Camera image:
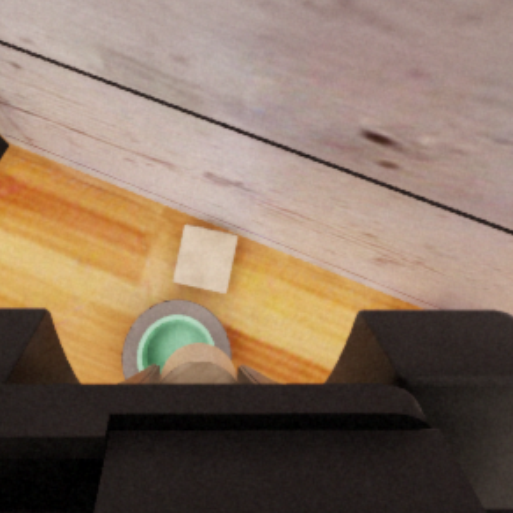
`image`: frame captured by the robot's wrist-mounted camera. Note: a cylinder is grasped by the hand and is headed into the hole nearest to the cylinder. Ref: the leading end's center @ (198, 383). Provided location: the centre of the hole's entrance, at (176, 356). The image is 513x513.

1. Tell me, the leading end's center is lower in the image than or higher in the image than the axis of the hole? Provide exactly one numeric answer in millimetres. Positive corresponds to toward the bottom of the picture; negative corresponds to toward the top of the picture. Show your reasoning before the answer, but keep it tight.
Leading end at (198, 383), hole at (176, 356)
Gap along the axis ≈ 30.9 mm
Pushed straight in, it lands at (199, 374)
Its miss has a component of 18.0 px toward the bottom of the picture
Scale that way ≈ 2.31 px/mm
Offset = 18.0 / 2.31 = 7.8 mm
Final answer: +7.8
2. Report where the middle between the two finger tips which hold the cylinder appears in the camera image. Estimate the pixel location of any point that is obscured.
(196, 374)
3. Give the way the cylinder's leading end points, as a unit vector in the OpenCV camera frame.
[0.00, 0.16, 0.99]
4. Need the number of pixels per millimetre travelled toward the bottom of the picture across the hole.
2.3
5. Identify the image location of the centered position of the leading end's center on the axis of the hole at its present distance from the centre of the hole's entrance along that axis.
(172, 361)
